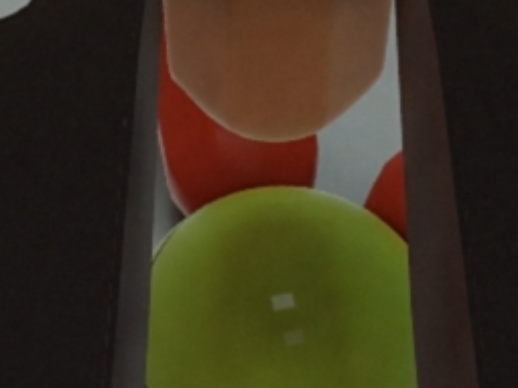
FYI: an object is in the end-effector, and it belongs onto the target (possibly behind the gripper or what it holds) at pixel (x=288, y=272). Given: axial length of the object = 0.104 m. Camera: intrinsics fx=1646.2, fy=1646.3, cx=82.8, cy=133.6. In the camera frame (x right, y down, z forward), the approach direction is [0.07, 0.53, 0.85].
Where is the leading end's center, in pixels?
(270, 228)

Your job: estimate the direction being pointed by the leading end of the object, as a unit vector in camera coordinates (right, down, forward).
[0.08, 0.53, 0.84]

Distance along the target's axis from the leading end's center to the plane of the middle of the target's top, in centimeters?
0.2 cm

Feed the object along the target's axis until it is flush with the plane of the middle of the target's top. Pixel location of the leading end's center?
(269, 239)

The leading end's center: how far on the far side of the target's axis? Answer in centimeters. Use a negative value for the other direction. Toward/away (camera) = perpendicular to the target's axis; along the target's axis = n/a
0.4
